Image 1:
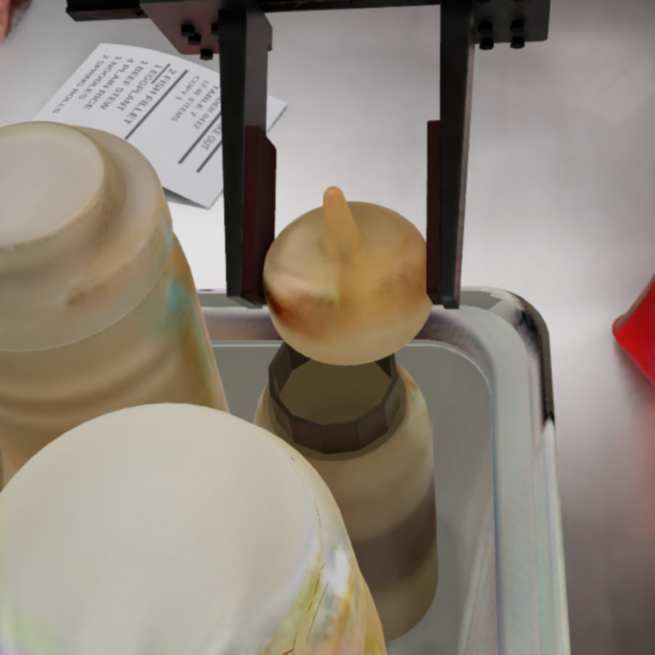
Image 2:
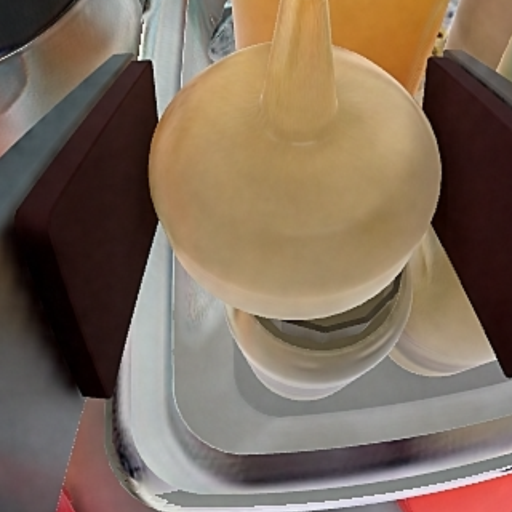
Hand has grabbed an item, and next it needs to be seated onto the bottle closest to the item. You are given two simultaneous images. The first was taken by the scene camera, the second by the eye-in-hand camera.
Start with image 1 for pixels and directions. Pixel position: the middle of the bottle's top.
(332,373)
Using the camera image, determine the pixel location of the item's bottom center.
(351,297)
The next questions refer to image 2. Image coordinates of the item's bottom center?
(293,194)
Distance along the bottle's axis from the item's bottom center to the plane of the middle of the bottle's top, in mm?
32 mm
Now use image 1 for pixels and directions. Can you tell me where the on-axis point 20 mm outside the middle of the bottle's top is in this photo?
(325,330)
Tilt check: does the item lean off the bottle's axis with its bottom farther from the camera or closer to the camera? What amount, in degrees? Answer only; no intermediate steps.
farther, 2°
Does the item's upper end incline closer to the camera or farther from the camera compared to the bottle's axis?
closer
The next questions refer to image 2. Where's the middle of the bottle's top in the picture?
(325,252)
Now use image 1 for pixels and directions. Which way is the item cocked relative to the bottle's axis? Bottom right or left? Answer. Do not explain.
right
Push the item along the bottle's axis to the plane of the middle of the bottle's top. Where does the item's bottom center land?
(360,369)
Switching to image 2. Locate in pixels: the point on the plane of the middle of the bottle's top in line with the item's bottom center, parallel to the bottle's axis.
(291,259)
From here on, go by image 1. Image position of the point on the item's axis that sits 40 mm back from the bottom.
(333,194)
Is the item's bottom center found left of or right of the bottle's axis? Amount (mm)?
right, 8 mm
